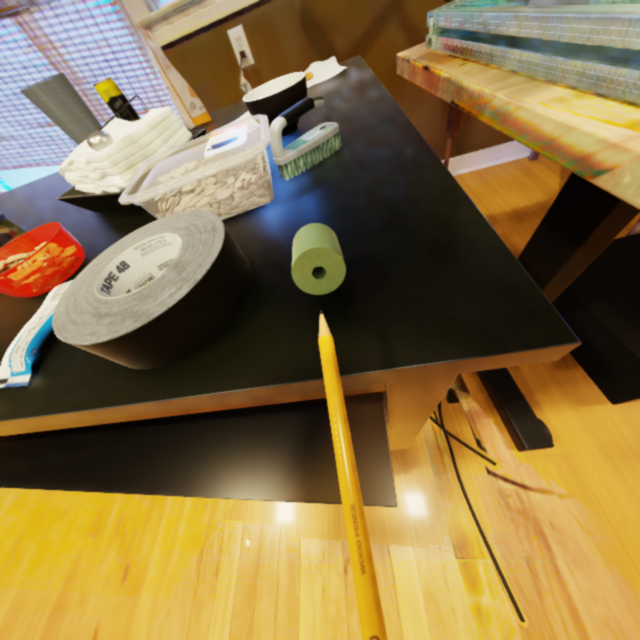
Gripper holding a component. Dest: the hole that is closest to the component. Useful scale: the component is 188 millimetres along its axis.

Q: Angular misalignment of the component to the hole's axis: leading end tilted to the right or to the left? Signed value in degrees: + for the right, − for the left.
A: -2
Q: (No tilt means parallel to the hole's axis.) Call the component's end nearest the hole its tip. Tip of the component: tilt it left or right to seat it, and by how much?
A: Right by 2°
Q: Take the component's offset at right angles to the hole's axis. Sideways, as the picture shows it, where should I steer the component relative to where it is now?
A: Further right
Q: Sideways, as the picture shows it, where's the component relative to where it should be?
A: Too far left
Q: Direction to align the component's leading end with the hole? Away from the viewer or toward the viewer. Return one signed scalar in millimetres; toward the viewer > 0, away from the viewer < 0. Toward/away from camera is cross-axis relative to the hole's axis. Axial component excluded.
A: 3.9
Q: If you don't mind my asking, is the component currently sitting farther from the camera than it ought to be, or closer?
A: farther
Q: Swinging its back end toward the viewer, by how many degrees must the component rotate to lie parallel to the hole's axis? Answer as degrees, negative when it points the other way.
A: 20
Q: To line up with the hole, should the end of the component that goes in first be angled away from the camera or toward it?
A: away
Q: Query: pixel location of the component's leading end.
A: [320, 310]
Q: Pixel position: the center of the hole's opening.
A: [319, 272]
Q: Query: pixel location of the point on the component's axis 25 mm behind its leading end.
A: [327, 353]
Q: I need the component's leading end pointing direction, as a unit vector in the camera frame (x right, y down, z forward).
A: [-0.14, -0.88, 0.46]
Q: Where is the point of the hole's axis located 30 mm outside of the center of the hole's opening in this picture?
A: [322, 301]
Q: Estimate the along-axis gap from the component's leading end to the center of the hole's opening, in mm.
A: 32.7
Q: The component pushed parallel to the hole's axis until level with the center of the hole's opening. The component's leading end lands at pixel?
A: [317, 278]
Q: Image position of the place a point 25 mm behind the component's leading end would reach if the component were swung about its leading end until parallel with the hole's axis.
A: [324, 344]
